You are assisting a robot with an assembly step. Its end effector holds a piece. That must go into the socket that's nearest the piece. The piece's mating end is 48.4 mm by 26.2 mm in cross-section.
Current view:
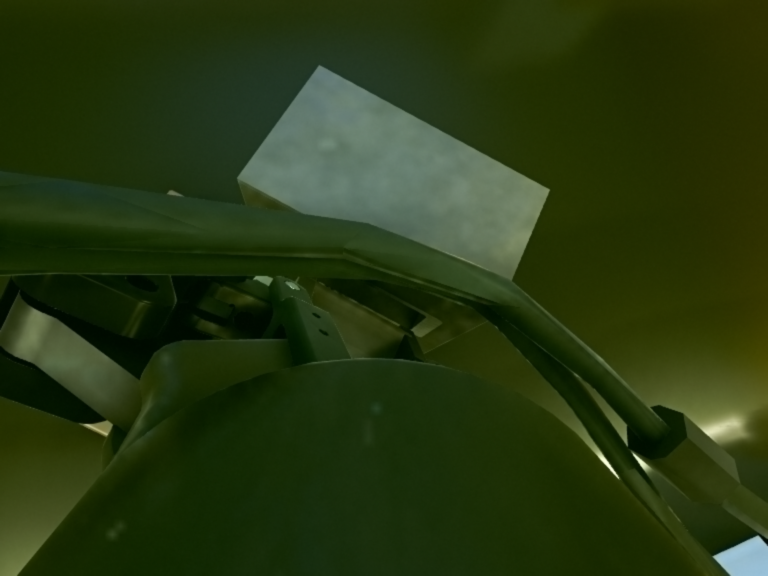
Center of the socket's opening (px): (364, 295)
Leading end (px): (355, 311)
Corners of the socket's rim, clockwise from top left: (309, 253), (427, 316), (410, 330), (310, 276)
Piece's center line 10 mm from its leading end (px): (344, 332)
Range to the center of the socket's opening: 18.8 cm
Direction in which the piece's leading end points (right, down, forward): [0.42, -0.83, 0.38]
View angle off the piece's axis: 72°
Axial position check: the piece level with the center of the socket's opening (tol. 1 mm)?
No
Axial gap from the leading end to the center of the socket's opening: 10 mm
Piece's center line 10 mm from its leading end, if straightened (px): (343, 332)
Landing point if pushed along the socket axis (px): (366, 290)
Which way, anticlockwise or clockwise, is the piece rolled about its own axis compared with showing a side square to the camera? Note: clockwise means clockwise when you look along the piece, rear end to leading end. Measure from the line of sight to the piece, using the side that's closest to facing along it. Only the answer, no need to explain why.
Clockwise
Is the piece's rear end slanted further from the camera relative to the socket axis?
No
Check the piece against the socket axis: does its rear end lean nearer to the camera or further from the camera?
Nearer
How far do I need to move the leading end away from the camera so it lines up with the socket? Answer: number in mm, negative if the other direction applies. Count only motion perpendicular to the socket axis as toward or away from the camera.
8
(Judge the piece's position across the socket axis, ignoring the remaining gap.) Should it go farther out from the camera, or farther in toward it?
Farther out from the camera, 8 mm.
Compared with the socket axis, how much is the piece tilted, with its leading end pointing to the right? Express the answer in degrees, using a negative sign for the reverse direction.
-1
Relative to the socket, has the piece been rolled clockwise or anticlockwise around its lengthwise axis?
Clockwise
